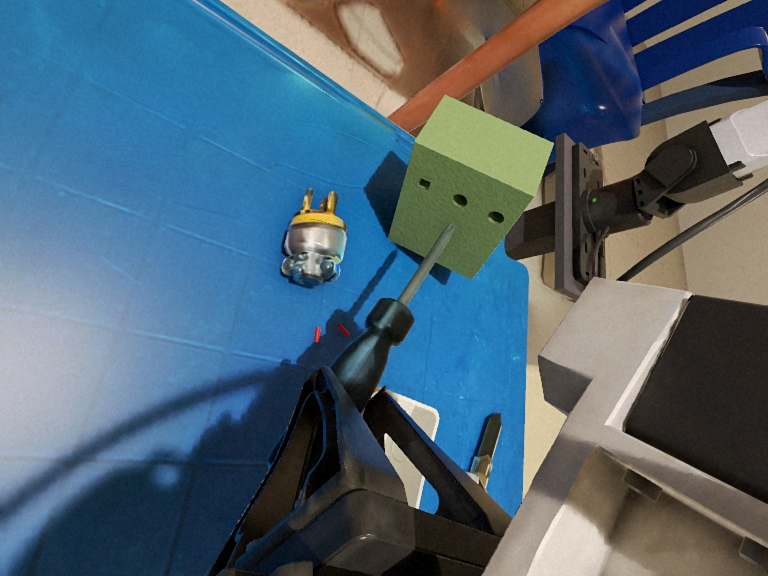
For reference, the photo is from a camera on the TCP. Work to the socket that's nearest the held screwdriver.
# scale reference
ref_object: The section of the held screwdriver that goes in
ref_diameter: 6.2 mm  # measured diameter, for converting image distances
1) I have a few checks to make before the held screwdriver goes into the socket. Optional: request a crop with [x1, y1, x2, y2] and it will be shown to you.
[400, 180, 500, 280]
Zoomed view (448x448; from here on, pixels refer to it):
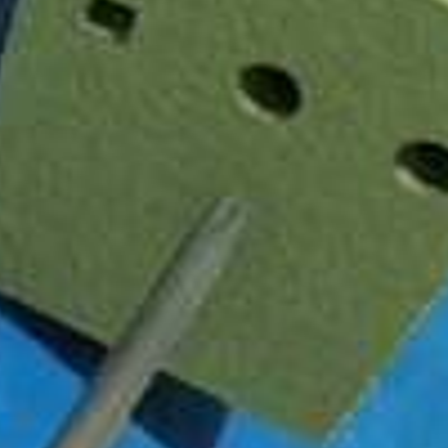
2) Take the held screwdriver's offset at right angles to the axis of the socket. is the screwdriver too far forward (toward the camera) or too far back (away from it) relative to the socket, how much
too far back, 2 mm
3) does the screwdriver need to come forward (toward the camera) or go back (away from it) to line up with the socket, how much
forward, 2 mm
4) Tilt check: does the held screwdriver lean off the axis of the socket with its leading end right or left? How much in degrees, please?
right, 5°
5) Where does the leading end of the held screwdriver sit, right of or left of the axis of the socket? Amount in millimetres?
right, 3 mm
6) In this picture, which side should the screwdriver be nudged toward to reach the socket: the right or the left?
It should be nudged toward the left.
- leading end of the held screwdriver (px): [241, 195]
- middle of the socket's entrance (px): [267, 93]
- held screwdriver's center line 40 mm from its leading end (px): [104, 404]
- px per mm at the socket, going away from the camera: 5.4
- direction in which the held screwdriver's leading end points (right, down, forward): [0.50, -0.72, 0.48]
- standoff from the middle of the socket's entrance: 16 mm
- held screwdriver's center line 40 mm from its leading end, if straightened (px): [130, 421]
